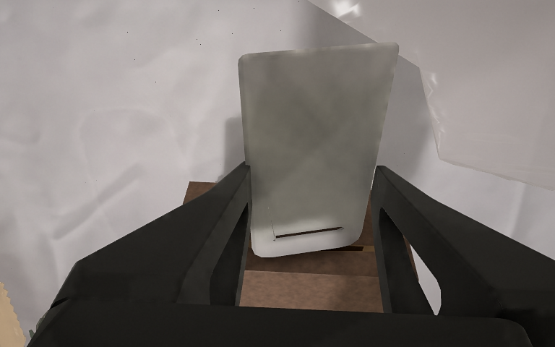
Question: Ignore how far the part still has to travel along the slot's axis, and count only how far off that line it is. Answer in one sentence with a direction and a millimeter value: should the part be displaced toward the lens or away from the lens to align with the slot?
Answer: It should be displaced 4.9 mm away from the lens.
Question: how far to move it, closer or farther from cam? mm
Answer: farther, 4.9 mm
